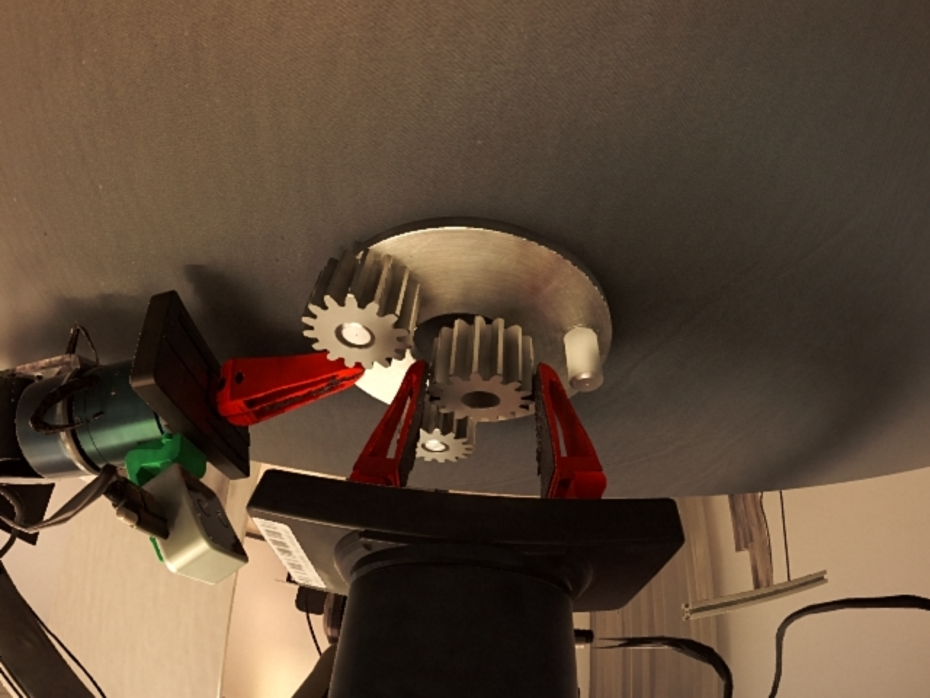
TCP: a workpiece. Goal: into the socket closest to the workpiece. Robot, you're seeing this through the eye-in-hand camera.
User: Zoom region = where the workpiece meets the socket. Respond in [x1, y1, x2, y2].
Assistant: [360, 140, 680, 460]
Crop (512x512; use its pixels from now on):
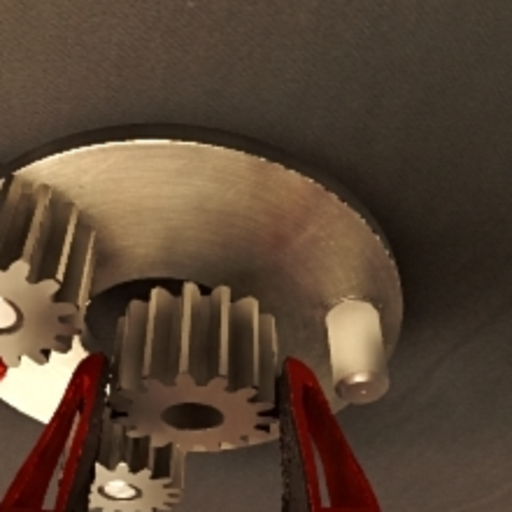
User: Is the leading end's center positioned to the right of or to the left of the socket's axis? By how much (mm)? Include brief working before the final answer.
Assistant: Leading end at (197, 331), socket at (165, 338)
Gap along the axis ≈ 8.6 mm
Pushed straight in, it lands at (198, 307)
Its miss has a component of 31.2 px to the right
Scale that way ≈ 3.54 px/mm
Offset = 31.2 / 3.54 = 8.8 mm
Answer: Right, 8.8 mm
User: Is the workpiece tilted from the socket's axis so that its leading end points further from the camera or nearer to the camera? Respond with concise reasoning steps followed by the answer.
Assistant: If it were straight, the workpiece would be seen about 51° from end-on
It's seen about 55° from end-on
Its rear end leans 55 - 51 = 4° further from the camera, so its leading end points nearer to the camera
Answer: Nearer
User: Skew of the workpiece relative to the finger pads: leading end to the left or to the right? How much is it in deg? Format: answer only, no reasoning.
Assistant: 0°
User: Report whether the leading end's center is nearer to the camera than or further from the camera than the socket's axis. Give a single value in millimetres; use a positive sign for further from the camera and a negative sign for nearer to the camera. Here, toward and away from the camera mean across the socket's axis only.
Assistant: -14.6
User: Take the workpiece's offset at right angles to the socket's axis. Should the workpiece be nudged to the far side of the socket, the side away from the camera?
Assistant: Yes
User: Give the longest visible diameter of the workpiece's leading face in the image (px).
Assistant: 159 px
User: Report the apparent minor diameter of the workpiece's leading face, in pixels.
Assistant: 91 px
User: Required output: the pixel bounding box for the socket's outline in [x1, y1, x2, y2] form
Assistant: [78, 278, 252, 387]
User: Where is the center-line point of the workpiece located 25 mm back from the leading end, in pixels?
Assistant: (192, 415)
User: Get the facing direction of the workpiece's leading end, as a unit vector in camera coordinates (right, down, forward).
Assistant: [0.07, -0.82, 0.56]
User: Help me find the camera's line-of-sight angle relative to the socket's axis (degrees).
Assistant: 52°
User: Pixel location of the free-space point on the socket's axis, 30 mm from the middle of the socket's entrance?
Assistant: (158, 427)
